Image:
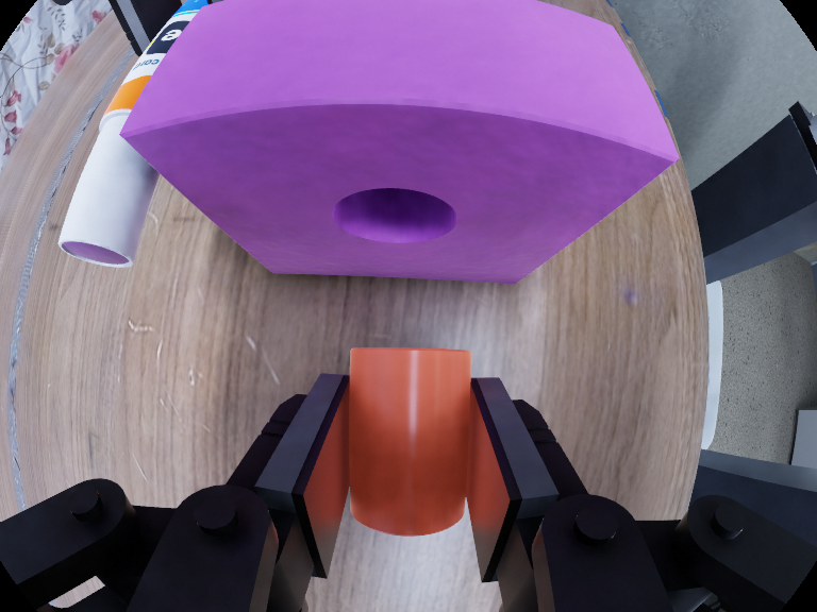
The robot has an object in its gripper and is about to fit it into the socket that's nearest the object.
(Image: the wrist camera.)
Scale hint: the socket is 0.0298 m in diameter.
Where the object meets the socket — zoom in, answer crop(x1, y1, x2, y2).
crop(160, 0, 670, 510)
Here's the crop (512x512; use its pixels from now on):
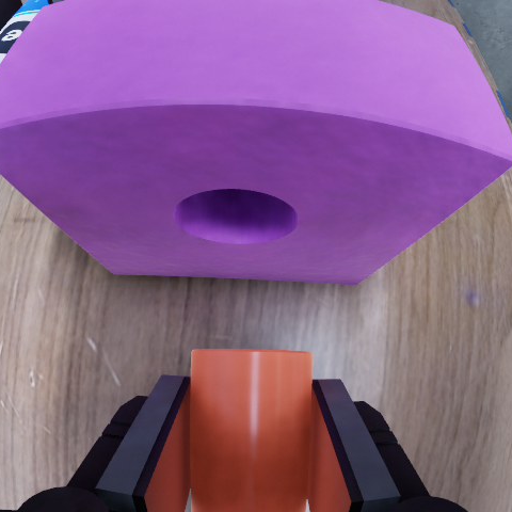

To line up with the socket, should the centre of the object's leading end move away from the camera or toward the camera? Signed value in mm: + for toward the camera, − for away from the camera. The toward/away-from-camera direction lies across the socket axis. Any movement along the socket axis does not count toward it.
-3

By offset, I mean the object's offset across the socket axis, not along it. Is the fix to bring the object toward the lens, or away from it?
Away from the lens, 3 mm.
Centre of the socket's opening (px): (235, 220)
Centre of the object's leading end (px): (251, 351)
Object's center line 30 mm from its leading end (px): (249, 489)
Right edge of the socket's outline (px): (297, 224)
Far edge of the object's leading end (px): (250, 353)
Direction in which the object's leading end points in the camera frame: [0.02, -0.99, 0.17]
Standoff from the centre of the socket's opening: 31 mm
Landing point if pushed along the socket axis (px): (256, 216)
